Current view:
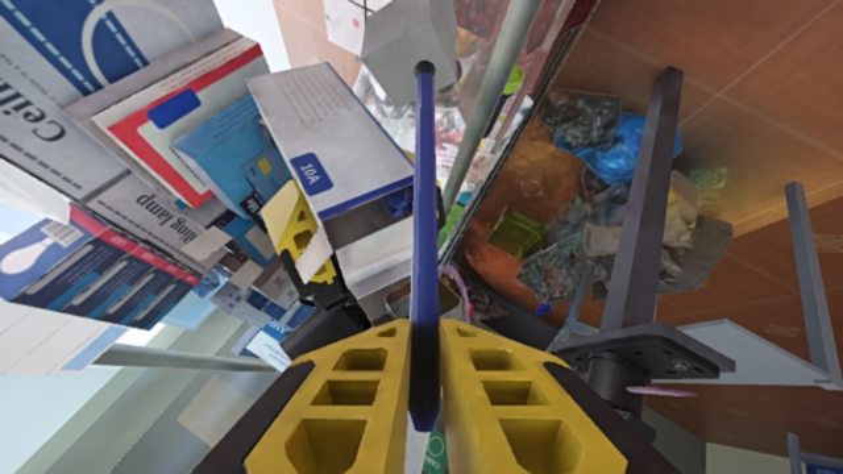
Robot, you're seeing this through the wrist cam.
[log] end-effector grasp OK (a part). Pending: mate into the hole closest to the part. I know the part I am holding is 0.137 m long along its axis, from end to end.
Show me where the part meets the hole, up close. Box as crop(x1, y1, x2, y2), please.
crop(350, 0, 500, 150)
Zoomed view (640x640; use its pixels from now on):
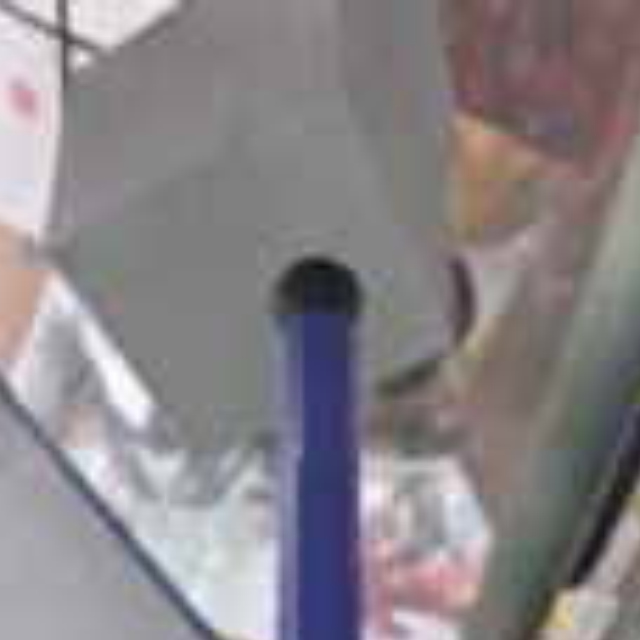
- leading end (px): (320,339)
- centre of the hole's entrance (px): (316,303)
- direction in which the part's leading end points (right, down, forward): [0.01, -0.95, 0.31]
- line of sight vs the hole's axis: 35 deg
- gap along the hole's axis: 16.6 mm
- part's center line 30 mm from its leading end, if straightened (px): (318,549)
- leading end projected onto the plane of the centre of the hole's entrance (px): (320,240)
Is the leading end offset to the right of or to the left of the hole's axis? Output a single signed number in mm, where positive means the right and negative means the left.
0.4
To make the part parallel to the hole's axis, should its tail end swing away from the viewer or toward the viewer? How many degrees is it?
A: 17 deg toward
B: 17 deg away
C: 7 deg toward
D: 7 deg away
C
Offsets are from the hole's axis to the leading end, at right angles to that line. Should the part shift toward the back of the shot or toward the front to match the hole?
Toward the back
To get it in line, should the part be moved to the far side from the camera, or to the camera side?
To the far side from the camera, 7.5 mm.
